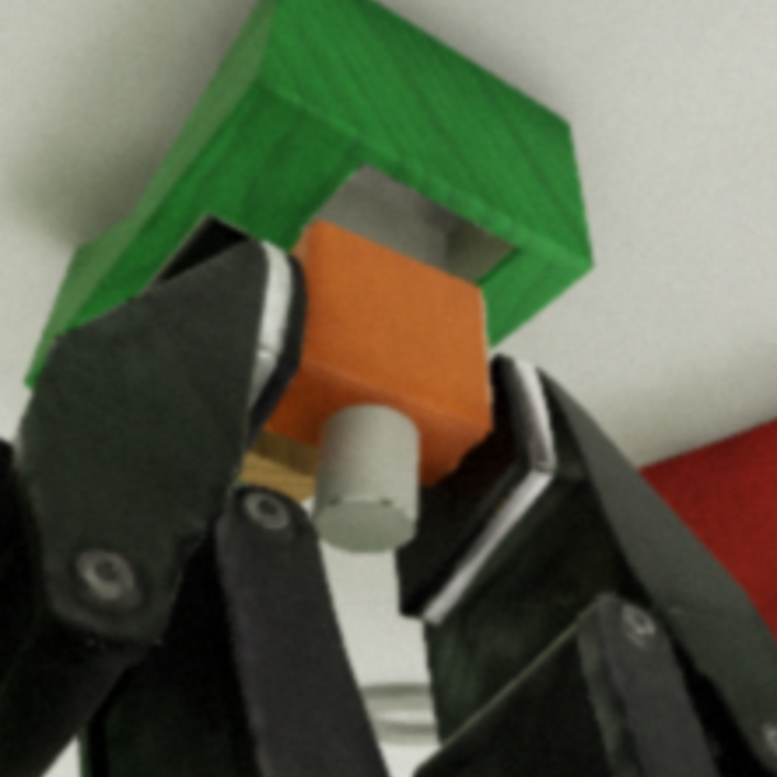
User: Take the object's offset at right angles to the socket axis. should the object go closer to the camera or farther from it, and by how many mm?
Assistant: farther from the camera, 7.9 mm
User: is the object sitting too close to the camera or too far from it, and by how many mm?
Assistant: too close to the camera, 7.9 mm
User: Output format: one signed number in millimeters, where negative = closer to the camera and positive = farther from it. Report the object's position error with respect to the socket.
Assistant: -7.9
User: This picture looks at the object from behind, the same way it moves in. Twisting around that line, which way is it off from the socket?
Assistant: Counterclockwise.
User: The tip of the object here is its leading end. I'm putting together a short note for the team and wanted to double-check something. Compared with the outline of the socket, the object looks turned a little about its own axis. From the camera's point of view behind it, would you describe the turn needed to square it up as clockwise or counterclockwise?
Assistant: Clockwise
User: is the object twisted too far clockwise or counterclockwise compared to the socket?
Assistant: counterclockwise
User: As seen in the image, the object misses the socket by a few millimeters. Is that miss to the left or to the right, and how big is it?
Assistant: To the left, 3.6 mm
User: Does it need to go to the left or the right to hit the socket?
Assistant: right
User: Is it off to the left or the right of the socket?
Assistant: left
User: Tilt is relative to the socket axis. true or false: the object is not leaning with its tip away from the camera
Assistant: false
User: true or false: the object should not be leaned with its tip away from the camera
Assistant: true
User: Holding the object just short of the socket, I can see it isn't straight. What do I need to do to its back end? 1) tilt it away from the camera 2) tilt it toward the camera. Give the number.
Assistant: 1
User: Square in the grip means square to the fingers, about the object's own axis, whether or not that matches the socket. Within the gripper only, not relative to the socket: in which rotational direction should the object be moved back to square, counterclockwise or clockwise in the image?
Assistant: Clockwise
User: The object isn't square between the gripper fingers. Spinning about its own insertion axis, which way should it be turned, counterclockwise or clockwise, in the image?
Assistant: clockwise
